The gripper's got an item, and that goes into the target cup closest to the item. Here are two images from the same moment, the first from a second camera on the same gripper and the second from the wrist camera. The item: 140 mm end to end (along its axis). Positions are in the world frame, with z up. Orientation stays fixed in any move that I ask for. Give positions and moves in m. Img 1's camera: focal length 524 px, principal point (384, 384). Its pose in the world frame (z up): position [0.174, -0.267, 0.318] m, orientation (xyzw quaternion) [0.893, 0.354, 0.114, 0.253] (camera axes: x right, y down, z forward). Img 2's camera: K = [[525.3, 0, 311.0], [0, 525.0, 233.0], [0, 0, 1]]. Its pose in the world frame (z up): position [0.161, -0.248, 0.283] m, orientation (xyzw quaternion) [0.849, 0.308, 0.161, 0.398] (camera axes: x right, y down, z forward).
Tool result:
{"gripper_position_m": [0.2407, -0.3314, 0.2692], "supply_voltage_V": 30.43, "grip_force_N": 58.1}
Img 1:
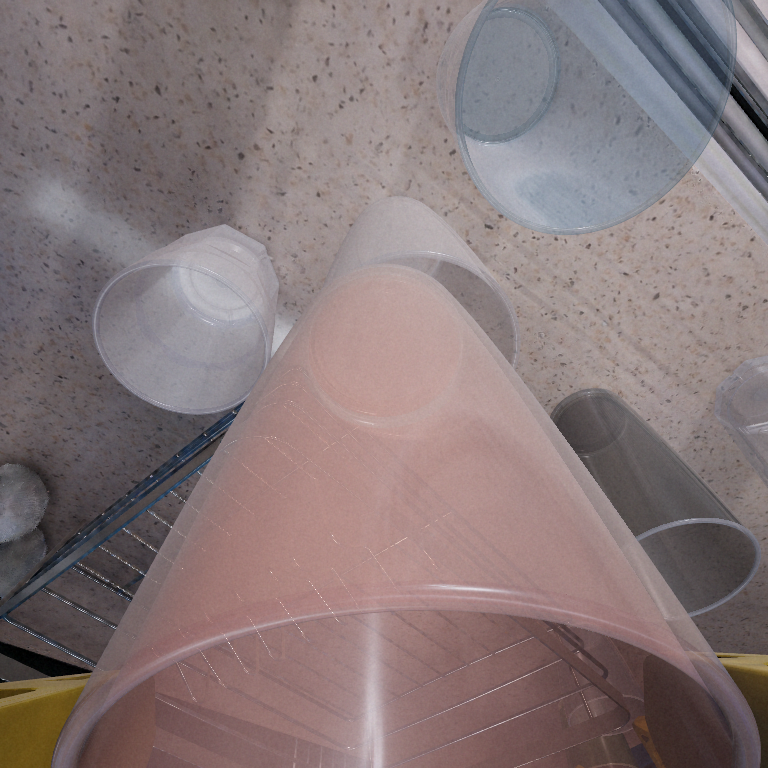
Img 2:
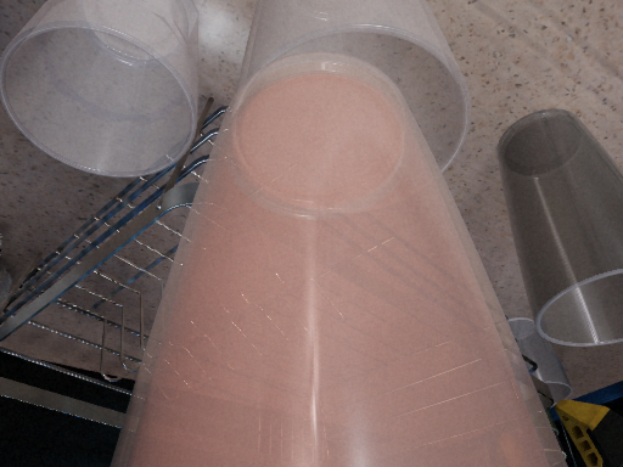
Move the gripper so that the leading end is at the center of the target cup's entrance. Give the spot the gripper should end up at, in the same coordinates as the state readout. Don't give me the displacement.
[0.2577, -0.3322, 0.2572]
